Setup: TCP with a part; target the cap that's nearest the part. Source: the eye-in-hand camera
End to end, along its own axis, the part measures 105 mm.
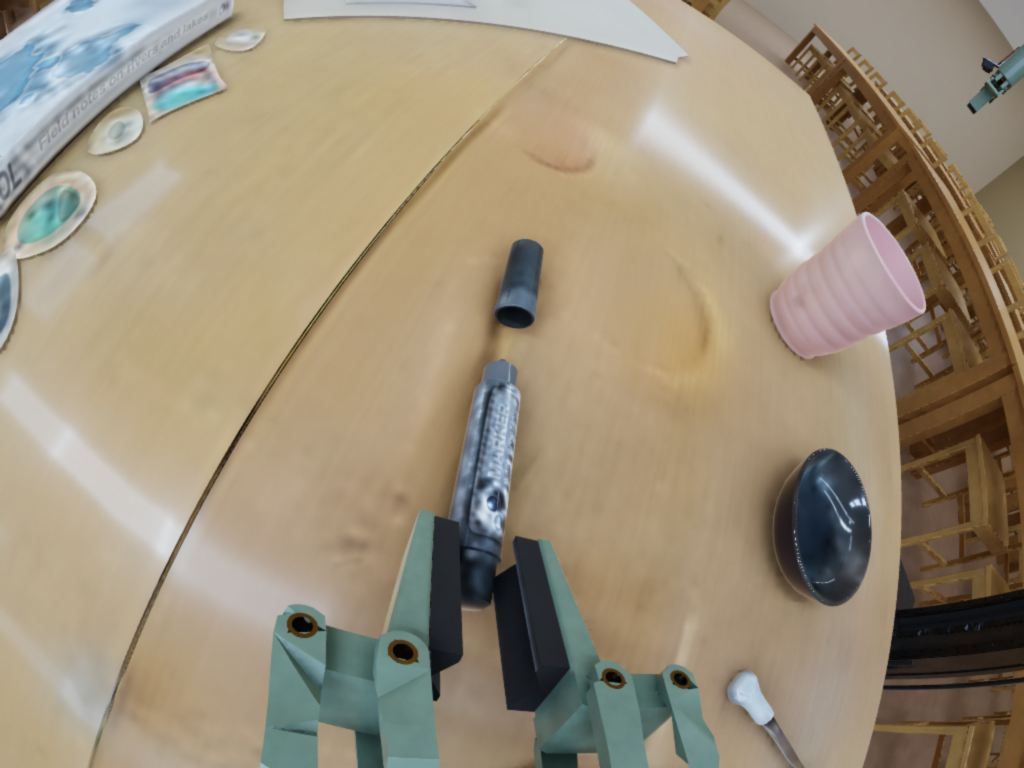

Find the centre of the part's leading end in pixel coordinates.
(503, 360)

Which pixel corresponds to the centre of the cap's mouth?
(514, 317)

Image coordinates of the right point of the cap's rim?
(532, 320)

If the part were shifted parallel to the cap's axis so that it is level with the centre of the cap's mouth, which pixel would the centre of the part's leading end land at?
(510, 319)

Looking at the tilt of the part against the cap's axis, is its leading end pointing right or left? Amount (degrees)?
Left, 1°

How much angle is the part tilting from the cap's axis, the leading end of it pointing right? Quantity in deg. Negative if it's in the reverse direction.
-1

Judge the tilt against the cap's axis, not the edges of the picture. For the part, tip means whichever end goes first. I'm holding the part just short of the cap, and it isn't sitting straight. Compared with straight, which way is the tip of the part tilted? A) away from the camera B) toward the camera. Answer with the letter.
A

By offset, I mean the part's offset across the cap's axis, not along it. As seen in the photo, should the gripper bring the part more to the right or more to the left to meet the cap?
It should bring it more to the right.

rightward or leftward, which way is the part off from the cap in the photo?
leftward

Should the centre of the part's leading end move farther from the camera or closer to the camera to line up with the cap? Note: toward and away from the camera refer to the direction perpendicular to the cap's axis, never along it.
Closer

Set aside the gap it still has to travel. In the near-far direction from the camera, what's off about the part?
It's too far from the camera.
